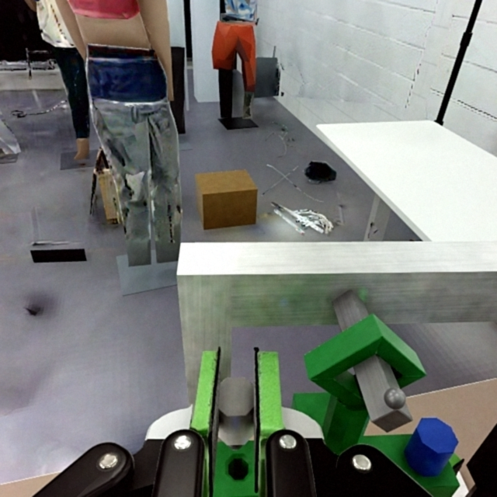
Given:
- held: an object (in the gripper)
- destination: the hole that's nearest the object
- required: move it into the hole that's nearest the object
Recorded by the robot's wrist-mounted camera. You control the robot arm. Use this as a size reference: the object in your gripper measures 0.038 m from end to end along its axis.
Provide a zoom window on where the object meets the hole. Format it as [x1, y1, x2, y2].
[180, 390, 280, 490]
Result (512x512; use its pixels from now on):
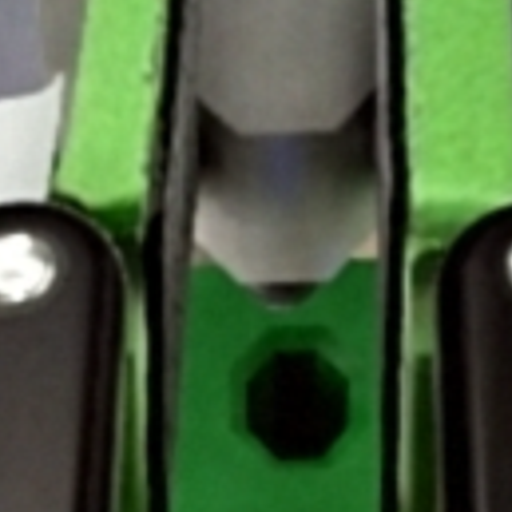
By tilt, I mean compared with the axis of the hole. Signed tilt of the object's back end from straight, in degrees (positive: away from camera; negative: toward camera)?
-2°
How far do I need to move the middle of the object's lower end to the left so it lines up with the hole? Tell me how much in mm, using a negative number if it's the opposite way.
-1.7
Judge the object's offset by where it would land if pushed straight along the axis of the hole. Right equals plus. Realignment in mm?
1.7 mm
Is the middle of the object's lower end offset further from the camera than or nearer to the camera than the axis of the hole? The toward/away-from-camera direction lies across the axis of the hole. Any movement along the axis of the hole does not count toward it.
further
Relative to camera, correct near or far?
Near
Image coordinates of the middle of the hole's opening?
[298, 395]
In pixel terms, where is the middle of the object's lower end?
[281, 288]
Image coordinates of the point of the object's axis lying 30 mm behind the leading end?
[283, 90]
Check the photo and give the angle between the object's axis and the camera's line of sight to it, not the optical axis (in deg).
26°
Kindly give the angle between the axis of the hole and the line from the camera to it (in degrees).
25°
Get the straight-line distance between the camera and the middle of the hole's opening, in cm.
20.0 cm
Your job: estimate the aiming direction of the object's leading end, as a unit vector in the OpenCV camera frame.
[-0.02, 0.79, 0.61]
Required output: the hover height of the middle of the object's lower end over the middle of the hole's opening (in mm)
14.9 mm
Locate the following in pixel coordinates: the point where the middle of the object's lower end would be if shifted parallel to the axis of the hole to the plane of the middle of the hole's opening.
[279, 377]
